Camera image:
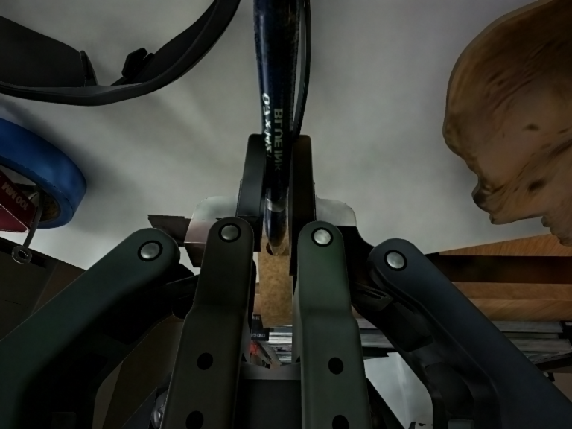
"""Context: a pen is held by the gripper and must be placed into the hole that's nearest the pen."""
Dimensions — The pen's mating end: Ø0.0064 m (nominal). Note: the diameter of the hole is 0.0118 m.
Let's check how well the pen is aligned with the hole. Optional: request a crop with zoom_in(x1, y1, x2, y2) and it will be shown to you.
zoom_in(220, 200, 320, 300)
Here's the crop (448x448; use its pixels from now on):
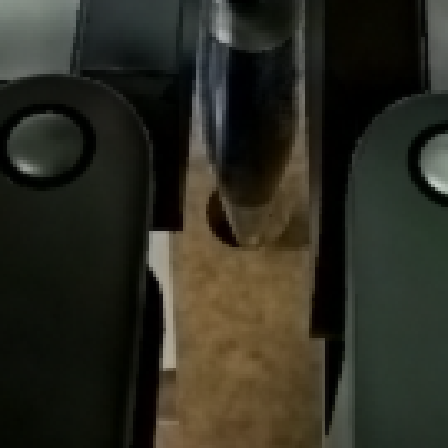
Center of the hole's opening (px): [248, 211]
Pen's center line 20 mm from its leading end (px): [248, 166]
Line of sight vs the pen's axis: 26°
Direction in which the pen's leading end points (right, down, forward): [-0.03, 0.56, 0.82]
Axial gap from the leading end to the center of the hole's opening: 5 mm
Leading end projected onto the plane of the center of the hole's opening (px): [248, 257]
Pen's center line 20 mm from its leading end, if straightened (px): [245, 165]
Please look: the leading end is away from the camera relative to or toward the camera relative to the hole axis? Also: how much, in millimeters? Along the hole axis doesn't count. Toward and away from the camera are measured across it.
7 mm toward
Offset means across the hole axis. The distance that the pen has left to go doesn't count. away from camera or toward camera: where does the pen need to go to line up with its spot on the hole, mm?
away from camera, 7 mm
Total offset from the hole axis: 7 mm
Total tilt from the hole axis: 1°
